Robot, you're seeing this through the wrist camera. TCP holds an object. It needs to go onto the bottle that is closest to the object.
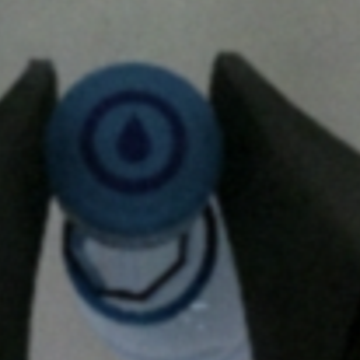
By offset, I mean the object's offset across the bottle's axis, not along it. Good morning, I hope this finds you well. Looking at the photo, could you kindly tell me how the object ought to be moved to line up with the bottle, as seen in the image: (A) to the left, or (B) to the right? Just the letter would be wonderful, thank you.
A

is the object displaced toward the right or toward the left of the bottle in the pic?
toward the right

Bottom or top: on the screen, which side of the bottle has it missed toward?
top

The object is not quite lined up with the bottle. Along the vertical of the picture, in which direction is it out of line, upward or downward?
Upward

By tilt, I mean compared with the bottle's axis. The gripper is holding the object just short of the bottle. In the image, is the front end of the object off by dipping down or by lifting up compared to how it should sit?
down

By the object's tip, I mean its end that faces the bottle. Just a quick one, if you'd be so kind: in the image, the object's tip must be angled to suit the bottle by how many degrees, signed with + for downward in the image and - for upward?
-4.5°

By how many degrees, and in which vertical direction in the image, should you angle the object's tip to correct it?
4.5° up

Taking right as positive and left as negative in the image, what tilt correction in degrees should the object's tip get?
13.3°
